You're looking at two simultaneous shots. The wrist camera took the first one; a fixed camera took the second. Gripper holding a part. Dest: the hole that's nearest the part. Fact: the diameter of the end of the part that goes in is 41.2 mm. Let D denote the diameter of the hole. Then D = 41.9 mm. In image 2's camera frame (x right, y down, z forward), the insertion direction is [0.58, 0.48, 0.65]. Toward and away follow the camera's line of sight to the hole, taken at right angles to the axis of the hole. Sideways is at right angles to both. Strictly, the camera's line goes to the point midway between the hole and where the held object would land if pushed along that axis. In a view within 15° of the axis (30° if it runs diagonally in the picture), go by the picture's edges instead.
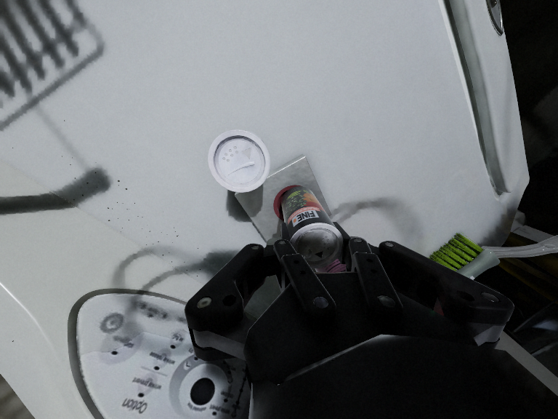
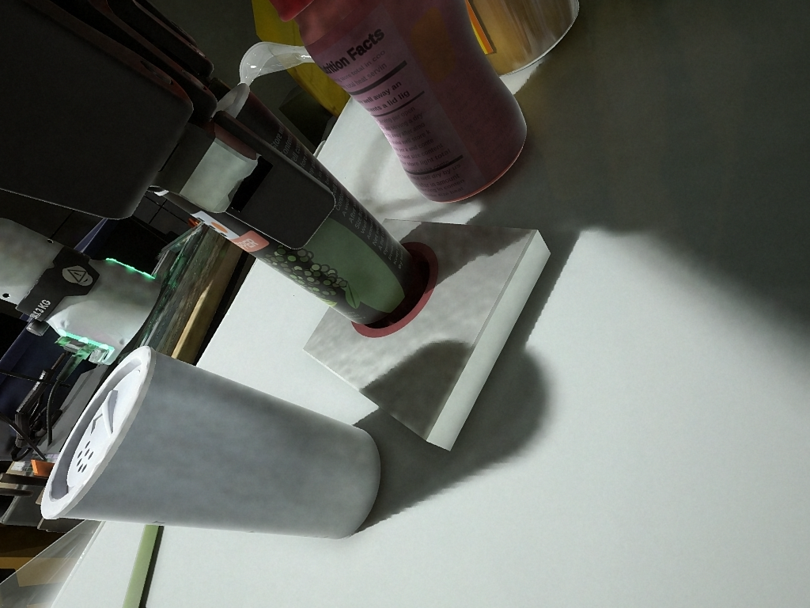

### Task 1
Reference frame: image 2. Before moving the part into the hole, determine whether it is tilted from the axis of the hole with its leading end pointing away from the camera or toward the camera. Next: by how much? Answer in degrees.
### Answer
away, 2°
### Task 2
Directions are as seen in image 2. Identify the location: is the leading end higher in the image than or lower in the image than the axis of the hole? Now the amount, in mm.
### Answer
lower, 2.9 mm
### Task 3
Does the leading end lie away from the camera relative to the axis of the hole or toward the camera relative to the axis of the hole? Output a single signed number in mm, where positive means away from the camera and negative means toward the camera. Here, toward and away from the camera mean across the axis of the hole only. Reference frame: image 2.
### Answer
5.7
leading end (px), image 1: (298, 202)
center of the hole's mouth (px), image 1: (294, 205)
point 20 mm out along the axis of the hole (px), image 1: (296, 212)
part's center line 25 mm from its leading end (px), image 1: (302, 211)
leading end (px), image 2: (377, 284)
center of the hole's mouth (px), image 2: (390, 287)
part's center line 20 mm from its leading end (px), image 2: (348, 260)
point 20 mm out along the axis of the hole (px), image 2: (361, 262)
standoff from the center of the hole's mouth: 2.6 mm
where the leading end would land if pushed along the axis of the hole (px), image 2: (381, 287)
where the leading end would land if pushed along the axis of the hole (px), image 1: (298, 201)
